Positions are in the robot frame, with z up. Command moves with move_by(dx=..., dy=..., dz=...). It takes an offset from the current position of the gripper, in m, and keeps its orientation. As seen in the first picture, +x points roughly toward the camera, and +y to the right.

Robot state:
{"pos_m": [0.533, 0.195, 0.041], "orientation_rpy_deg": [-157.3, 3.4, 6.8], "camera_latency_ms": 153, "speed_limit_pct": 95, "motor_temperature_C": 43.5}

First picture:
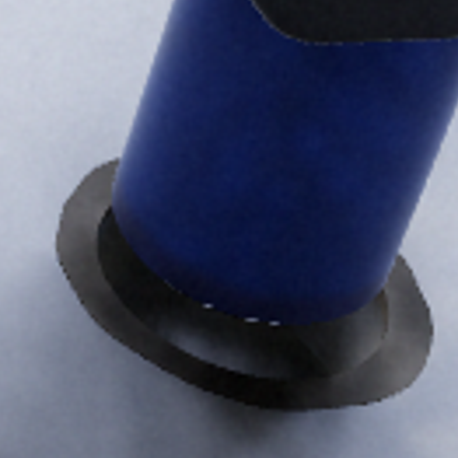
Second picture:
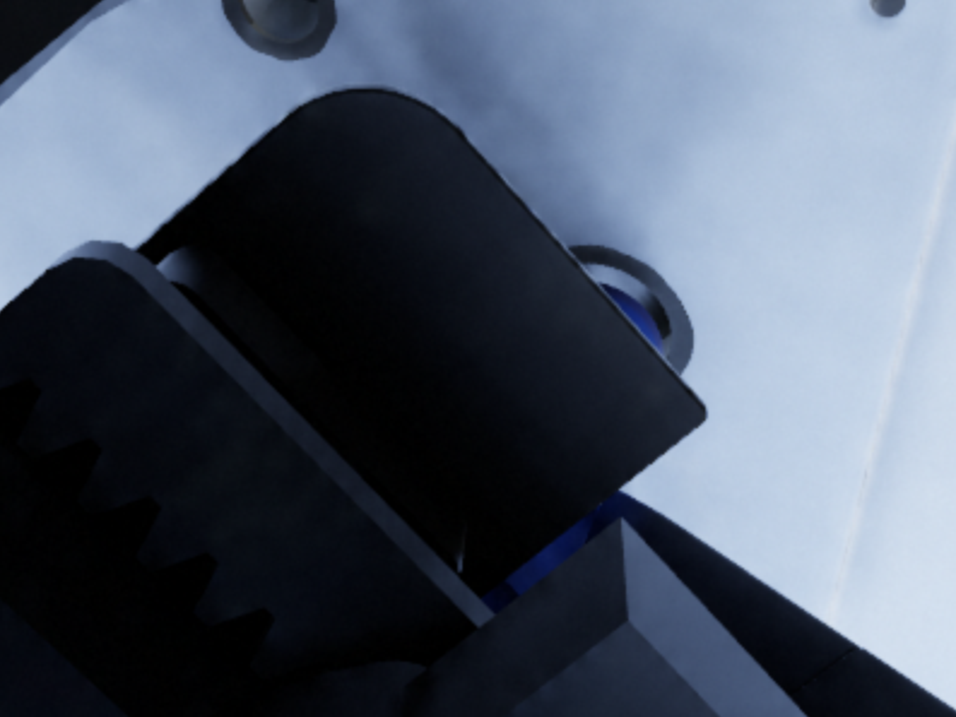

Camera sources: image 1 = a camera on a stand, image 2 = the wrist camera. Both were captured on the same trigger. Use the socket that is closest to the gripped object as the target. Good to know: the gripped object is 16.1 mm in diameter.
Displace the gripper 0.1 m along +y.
move_by(dx=0.000, dy=0.100, dz=0.000)

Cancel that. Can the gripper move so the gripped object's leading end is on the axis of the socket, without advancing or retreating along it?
move_by(dx=0.000, dy=0.001, dz=0.000)
